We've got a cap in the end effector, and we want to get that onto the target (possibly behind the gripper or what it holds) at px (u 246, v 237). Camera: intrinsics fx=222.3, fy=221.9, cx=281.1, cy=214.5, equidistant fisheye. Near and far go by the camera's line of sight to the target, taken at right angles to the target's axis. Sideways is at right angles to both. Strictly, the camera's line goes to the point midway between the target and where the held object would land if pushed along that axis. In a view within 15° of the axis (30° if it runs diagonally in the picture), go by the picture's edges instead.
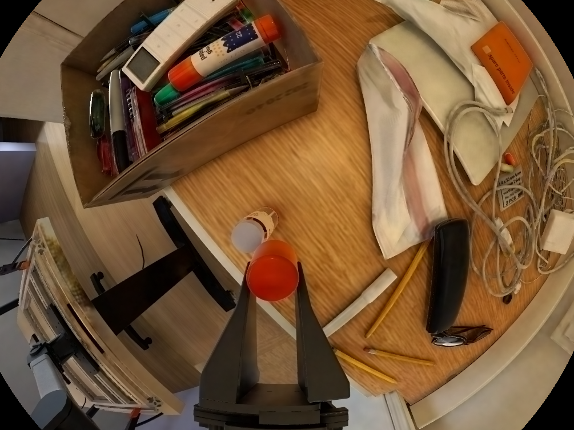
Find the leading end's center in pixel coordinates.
(274, 260)

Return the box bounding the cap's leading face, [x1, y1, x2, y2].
[252, 239, 296, 280]

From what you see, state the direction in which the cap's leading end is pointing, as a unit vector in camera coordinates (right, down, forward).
[-0.01, -0.17, 0.99]

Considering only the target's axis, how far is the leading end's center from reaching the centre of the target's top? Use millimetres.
17.6 mm

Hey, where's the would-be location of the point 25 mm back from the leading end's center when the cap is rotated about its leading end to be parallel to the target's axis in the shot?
(268, 277)

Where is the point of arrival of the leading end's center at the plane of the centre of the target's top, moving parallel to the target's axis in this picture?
(277, 251)

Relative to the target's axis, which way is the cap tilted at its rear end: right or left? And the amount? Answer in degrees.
right, 5°

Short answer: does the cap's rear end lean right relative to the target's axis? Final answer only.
yes
